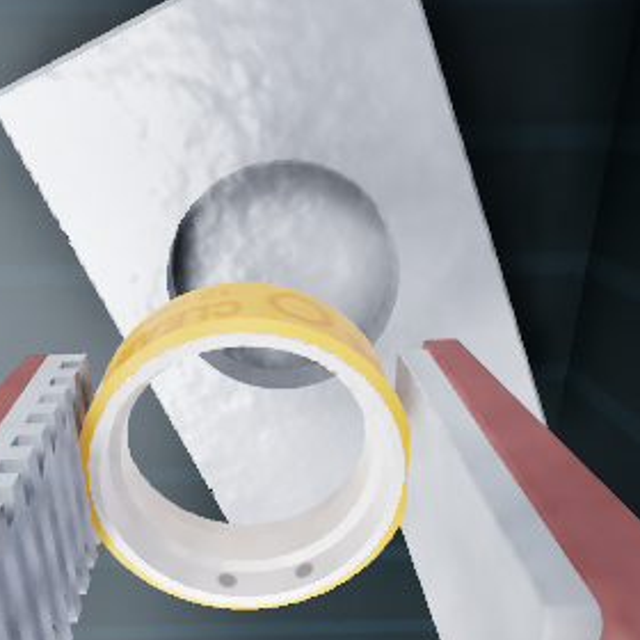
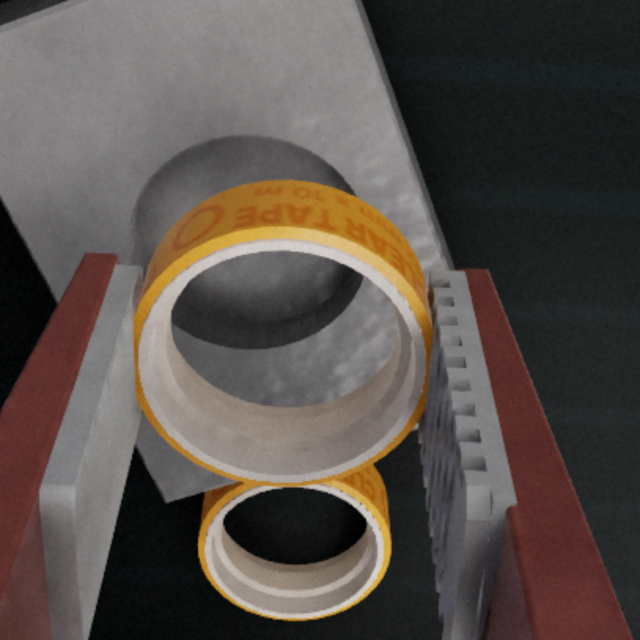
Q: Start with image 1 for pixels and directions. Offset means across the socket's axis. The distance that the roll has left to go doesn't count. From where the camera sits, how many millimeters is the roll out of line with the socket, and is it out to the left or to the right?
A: 6.2 mm, to the left
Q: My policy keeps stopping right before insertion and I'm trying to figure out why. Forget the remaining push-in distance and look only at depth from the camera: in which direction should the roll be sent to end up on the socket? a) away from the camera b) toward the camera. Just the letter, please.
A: b
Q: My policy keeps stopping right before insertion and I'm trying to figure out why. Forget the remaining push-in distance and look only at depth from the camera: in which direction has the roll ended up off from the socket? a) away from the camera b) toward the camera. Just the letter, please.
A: a
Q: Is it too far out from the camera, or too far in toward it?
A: Too far out from the camera, 7.7 mm.
